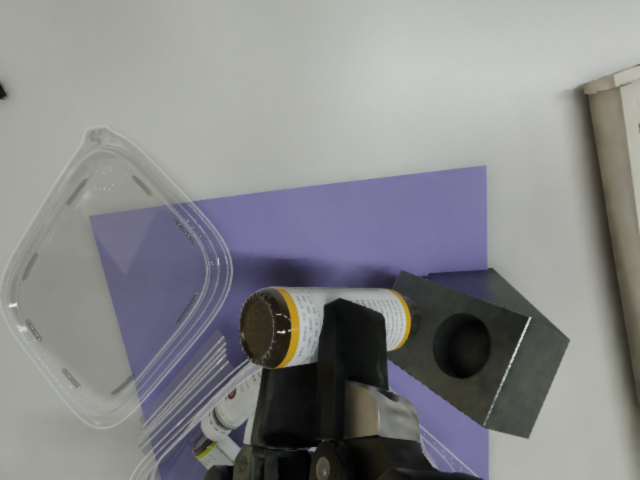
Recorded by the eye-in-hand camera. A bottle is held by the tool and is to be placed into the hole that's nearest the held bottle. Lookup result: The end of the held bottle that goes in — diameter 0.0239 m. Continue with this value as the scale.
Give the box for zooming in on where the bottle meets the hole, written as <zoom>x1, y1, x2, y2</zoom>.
<zoom>160, 100, 540, 480</zoom>
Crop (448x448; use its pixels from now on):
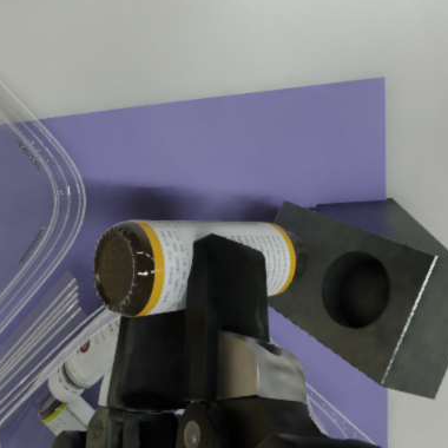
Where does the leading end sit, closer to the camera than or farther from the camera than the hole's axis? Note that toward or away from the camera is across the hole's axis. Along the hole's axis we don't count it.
farther
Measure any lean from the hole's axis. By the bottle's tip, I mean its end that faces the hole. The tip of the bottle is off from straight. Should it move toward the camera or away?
toward
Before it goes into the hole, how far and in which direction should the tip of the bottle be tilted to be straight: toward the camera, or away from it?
10° toward the camera
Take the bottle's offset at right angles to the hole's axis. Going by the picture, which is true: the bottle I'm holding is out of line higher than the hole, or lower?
higher
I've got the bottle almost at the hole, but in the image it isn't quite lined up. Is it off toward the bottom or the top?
top
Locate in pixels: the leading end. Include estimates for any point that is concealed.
(285, 257)
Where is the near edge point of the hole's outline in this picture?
(387, 303)
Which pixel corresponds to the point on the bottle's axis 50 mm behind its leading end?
(175, 264)
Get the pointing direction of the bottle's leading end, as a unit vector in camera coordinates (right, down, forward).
[0.76, 0.10, 0.65]
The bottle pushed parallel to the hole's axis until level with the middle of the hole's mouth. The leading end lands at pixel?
(322, 273)
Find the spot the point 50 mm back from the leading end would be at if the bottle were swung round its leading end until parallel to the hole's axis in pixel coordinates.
(173, 209)
